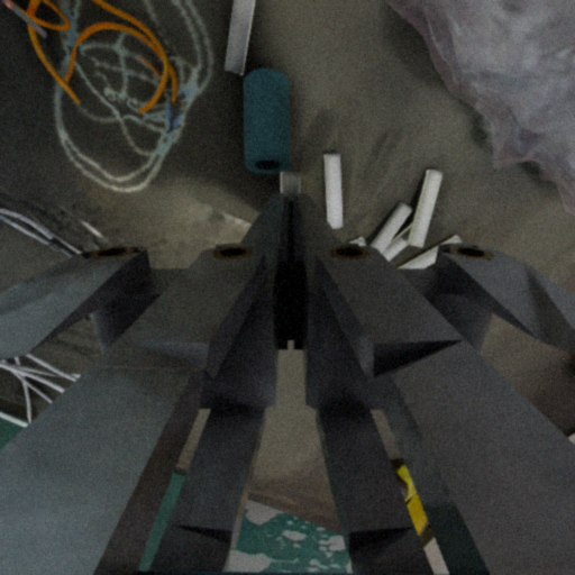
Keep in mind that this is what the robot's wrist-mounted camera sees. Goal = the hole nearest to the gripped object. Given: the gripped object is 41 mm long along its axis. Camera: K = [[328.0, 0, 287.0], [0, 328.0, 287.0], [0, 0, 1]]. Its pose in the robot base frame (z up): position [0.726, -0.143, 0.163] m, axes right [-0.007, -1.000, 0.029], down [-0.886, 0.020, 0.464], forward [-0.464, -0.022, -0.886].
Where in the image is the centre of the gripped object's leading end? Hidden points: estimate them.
[290, 171]

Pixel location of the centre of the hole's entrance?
[267, 165]

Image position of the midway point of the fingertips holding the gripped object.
[290, 223]

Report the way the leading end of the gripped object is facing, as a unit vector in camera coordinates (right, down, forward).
[-0.01, -0.96, -0.28]

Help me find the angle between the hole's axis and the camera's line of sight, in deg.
66°

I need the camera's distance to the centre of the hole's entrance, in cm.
14.1 cm

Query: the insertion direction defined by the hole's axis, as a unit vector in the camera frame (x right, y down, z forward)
[-0.02, -1.00, 0.06]

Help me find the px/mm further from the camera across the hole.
1.1

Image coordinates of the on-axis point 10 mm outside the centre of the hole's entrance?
[268, 189]

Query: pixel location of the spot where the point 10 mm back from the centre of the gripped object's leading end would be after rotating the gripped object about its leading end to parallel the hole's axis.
[290, 196]

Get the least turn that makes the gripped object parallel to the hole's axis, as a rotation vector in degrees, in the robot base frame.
[0, 20, 0]

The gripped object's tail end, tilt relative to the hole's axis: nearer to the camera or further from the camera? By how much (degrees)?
Further, 20°

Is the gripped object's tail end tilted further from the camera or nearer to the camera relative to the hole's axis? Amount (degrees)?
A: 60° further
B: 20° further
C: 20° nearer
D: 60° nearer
B

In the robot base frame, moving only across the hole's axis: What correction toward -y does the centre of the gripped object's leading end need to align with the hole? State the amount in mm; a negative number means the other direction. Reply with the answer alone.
-8.9

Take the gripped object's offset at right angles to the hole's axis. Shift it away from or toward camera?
Away

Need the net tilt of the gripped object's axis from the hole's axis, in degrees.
20°
